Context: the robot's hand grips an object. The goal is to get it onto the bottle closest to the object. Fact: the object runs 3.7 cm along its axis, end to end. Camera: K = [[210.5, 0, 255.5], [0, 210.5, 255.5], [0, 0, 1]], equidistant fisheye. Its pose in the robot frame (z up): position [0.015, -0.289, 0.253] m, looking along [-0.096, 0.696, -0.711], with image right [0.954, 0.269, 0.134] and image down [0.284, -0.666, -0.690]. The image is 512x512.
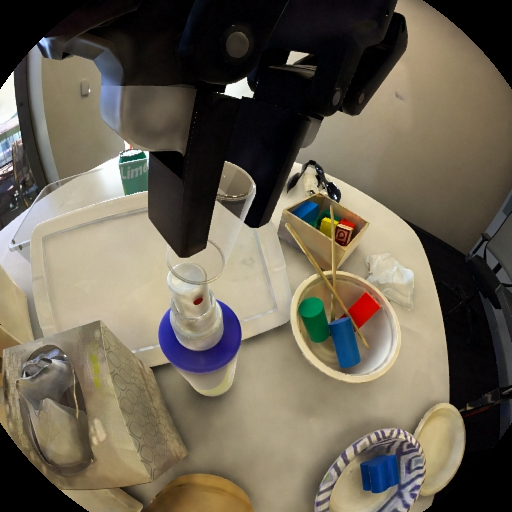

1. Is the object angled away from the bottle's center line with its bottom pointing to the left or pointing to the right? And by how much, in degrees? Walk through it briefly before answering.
Bottom at (195, 258)
10 mm back along its center line: (200, 241)
If it were straight, that would be at (194, 239)
The difference has a component of 6.0 px to the right
At about 2.84 px/mm, that's 6.0 / 2.84 = 2.1 mm
Its top leans asin(2.1 / 10) = 12° that way, so its bottom points to the left
Final answer: 12° left
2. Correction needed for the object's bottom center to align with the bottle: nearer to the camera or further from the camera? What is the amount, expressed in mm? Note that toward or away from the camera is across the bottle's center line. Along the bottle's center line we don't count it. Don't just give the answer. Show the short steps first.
Bottom at (195, 258), bottle at (186, 276)
Gap along the axis ≈ 5.0 mm
Pushed straight on, it lands at (196, 267)
Its miss has a component of 7.8 px further from the camera
Scale that way ≈ 1.96 px/mm
Offset = 7.8 / 1.96 = 4.0 mm
Final answer: 4.0 mm nearer
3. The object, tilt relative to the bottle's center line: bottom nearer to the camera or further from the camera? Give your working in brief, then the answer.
Bottom at (195, 258)
10 mm back along its center line: (200, 241)
If it were straight, that would be at (194, 239)
The difference has a component of 2.6 px nearer to the camera
At about 1.92 px/mm, that's 2.6 / 1.92 = 1.4 mm
Its top leans asin(1.4 / 10) = 8° that way, so its bottom points further from the camera
Final answer: Further
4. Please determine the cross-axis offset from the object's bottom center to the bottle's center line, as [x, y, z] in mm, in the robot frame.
[-1.6, -5.9, 0.0]
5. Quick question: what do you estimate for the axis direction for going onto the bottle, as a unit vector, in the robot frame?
[0.00, 0.00, -1.00]
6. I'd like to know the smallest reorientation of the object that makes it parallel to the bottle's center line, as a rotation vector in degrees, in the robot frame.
[0, -14, 0]
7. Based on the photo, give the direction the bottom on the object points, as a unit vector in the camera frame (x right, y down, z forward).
[-0.37, 0.60, 0.71]
